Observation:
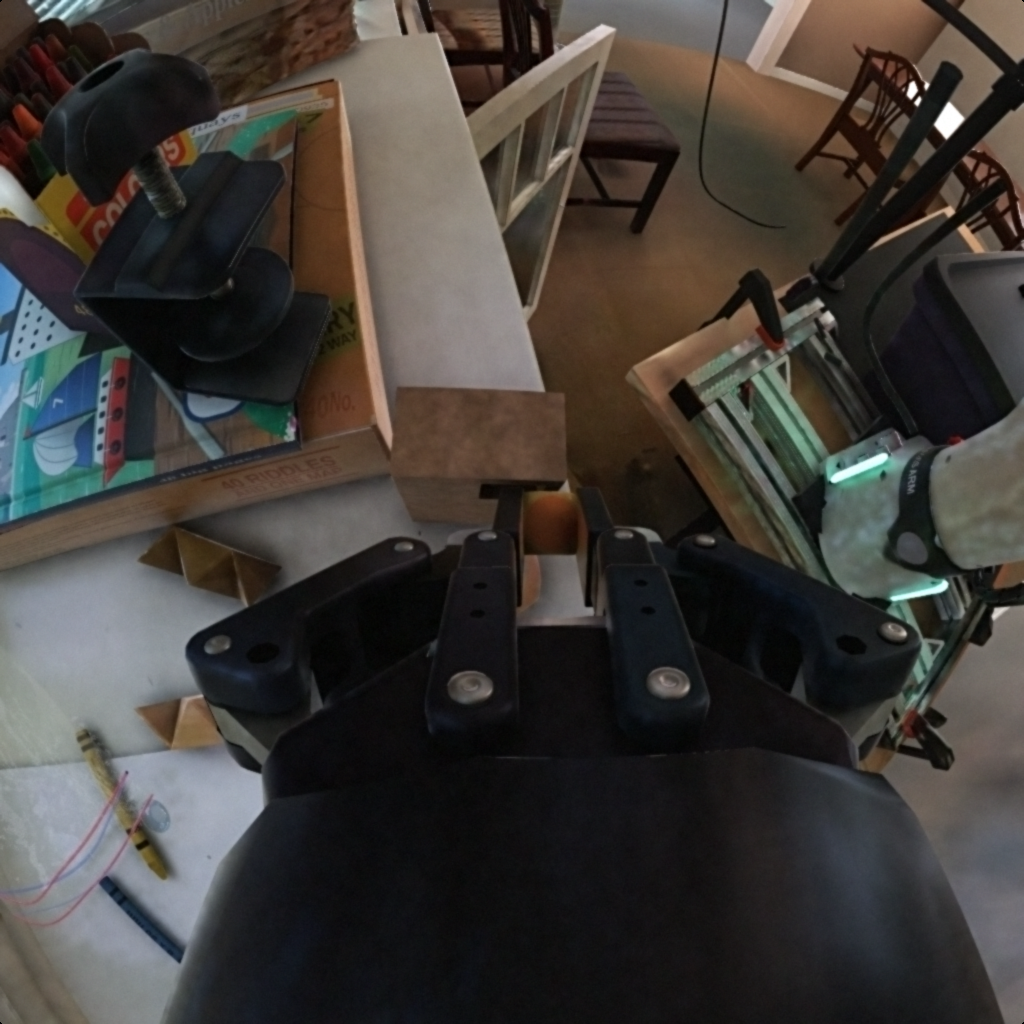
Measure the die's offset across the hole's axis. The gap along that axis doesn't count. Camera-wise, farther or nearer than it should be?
Nearer

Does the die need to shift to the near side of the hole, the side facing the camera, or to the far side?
far

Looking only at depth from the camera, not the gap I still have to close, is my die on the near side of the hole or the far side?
It's on the near side.

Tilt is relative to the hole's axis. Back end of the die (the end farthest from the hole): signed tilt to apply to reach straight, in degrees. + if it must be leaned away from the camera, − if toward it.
-7°

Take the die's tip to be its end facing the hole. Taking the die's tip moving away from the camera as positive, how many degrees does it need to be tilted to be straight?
7°

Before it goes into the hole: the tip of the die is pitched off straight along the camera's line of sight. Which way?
Toward the lens

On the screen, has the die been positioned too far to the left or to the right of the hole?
It has been positioned too far to the right.
